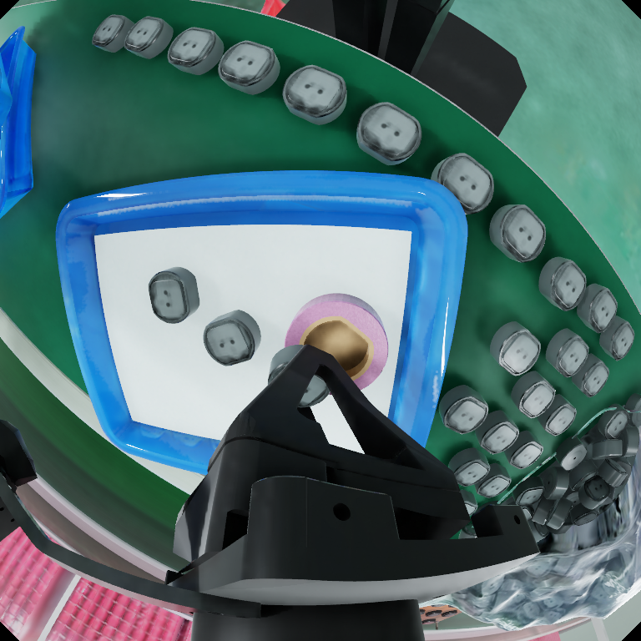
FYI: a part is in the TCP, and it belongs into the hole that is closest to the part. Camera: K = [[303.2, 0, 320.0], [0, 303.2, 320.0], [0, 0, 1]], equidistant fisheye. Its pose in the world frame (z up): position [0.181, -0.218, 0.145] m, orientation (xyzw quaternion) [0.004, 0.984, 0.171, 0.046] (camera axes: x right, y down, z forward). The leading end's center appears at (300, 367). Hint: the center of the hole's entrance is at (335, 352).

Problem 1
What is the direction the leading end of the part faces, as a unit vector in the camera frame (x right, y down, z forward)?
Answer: [-0.03, -0.50, 0.86]

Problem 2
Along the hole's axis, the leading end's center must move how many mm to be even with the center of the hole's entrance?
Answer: 4.1 mm

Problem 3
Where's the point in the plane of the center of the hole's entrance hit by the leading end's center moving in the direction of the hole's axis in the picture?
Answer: (301, 363)

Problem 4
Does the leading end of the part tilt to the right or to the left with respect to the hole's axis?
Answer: left

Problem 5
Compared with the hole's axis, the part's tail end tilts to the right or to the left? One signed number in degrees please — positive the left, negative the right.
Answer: -8.6

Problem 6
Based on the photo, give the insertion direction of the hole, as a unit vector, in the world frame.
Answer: [0.00, 0.00, -1.00]

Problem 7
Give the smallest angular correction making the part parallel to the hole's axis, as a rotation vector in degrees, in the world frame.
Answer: [11, 7, 0]

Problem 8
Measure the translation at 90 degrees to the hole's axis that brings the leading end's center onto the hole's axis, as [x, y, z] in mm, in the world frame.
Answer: [-16.4, -6.6, 0.0]

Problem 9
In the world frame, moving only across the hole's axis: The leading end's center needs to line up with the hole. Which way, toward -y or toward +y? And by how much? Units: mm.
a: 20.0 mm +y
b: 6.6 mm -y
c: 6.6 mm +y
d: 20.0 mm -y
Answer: b

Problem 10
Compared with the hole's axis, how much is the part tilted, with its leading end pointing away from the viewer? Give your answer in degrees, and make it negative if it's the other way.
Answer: -9.2

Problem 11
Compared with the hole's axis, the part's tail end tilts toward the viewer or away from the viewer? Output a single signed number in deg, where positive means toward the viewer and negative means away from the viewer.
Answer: -9.2

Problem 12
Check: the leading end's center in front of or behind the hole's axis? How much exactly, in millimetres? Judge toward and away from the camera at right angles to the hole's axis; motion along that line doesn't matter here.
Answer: 9.9 mm behind

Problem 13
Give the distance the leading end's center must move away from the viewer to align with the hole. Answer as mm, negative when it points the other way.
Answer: -9.9
